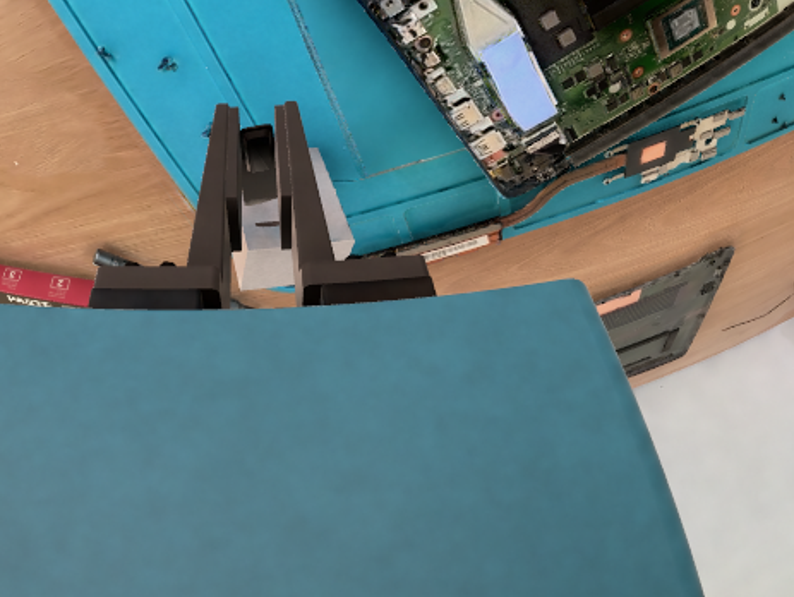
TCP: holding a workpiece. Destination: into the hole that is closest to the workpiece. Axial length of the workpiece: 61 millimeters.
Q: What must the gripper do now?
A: Swing the workpiece's rear end 5° right and 22° farther from the camera, pivoting on its leading end. Move the workpiece 0.6 cm right and 0.2 cm farther from the camera. Then slide it straight in.
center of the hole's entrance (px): (273, 223)
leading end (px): (262, 202)
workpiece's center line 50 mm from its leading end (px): (258, 145)
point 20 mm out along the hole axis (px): (281, 191)
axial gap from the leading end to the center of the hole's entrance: 1.4 cm
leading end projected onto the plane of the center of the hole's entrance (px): (258, 223)
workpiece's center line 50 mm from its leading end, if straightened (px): (280, 104)
